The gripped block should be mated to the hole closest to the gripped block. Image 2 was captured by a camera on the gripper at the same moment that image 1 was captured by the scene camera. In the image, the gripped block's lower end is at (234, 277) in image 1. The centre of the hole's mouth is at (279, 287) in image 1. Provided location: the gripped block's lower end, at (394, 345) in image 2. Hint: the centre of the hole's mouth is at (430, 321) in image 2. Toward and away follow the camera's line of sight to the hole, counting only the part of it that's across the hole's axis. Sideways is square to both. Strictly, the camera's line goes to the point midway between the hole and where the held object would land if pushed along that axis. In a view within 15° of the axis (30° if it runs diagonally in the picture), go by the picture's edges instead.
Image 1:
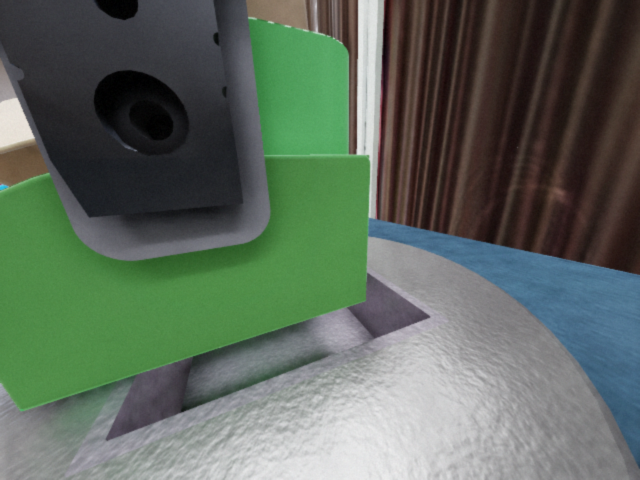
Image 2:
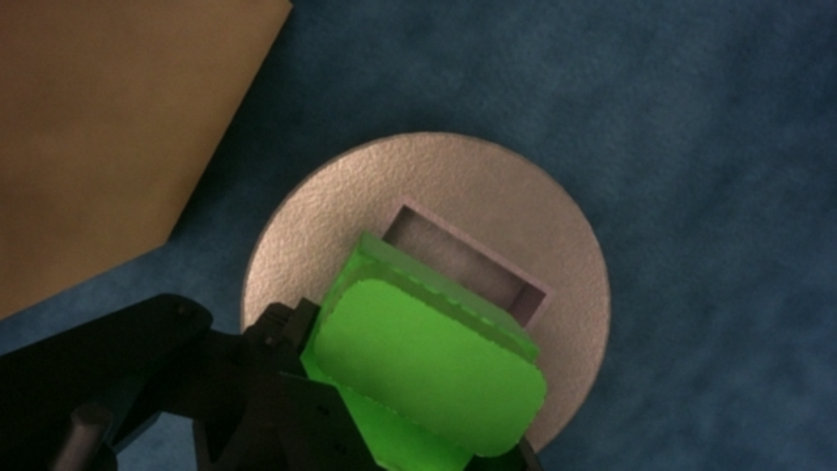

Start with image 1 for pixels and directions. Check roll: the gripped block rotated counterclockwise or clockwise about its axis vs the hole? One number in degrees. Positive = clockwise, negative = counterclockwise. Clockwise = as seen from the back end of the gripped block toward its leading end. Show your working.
Across its leading end, its midline runs from (115, 302) to (319, 259)
Matched to the hole, that would run from (116, 301) to (319, 260)
So it's rolled about 2° counterclockwise
=> -2
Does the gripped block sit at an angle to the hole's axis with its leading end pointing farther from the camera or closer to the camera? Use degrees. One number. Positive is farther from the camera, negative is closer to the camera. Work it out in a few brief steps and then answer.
If it were straight, the gripped block would be seen about 66° from end-on
It's seen about 65° from end-on
Its back end leans 66 - 65 = 1° closer to the camera, so its leading end points farther from the camera
=> 1
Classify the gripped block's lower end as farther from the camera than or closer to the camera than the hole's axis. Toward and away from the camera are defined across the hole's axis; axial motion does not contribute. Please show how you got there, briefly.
Image 1: leading end at (234, 277), hole at (279, 287)
Image 2: leading end at (394, 345), hole at (430, 321)
Let g be the gap along the axis, d the offset away from image 1's camera, and s the offset to the right in image 1
s ≈ -13.8 mm
In image 1 it looks 5.5 mm out along the axis: 0.87 g + 0.48 d + 0.05 s = 5.5
In image 2 it looks 4.3 mm out along the axis: 0.32 g - 0.73 d - 0.6 s = 4.3
Solving: g = 3.3 mm, d = 6.9 mm
=> farther
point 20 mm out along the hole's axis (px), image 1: (272, 229)
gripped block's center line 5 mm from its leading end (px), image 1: (231, 264)
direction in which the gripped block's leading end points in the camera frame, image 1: [0.04, 0.95, 0.31]
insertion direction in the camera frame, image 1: [0.04, 0.95, 0.30]
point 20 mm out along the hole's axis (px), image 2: (436, 340)
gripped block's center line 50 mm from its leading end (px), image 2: (400, 413)
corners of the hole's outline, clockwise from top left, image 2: (403, 203), (547, 294), (455, 431), (311, 349)
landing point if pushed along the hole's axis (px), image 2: (394, 341)
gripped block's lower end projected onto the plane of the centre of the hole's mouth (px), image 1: (235, 286)
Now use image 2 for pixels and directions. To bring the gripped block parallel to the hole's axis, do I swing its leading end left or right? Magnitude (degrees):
right, 1°
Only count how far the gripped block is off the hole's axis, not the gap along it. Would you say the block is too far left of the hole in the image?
Yes
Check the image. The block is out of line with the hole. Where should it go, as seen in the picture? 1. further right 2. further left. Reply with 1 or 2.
1
